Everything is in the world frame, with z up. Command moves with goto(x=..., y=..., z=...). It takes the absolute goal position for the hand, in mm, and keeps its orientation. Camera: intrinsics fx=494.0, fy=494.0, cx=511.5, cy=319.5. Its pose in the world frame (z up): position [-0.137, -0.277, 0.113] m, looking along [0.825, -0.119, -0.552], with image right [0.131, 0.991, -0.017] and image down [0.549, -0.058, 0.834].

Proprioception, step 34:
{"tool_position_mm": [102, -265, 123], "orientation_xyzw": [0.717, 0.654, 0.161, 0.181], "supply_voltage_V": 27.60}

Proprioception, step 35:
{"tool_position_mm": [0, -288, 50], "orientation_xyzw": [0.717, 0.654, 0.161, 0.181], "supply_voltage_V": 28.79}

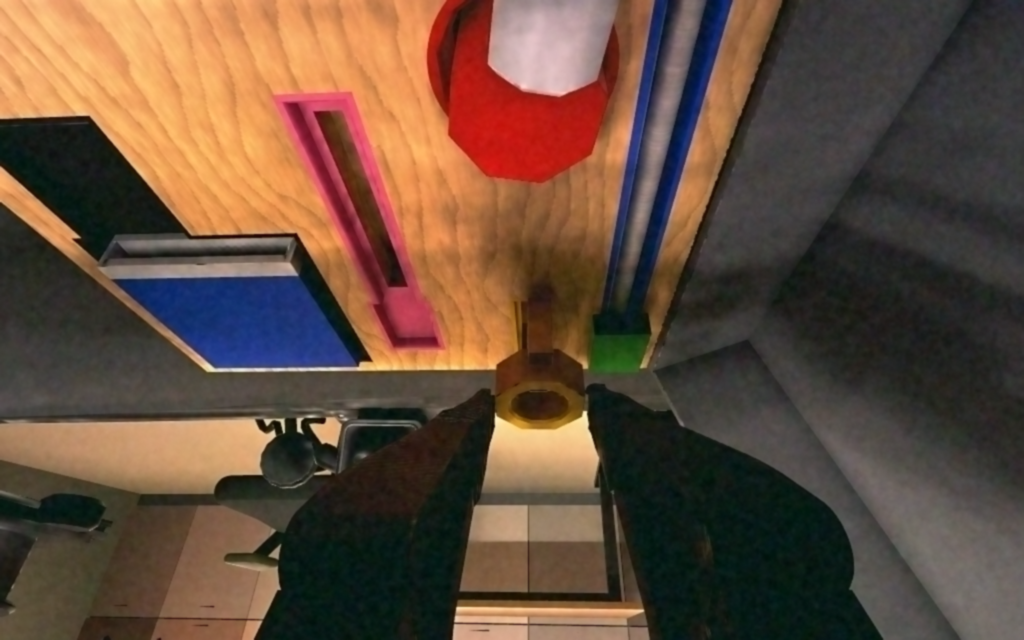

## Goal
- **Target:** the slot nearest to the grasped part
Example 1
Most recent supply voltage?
28.79 V
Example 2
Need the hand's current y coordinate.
-288
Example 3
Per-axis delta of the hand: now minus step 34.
[-102, -23, -73]
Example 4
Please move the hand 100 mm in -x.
goto(x=-100, y=-288, z=50)
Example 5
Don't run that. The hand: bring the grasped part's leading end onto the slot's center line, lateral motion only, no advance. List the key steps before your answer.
Now at [0, -288, 50]
Move by [6, -3, 0]
x: 0 + 6 = 6
y: -288 - 3 = -291
z: 50 + 0 = 50
So: goto(x=6, y=-291, z=50)
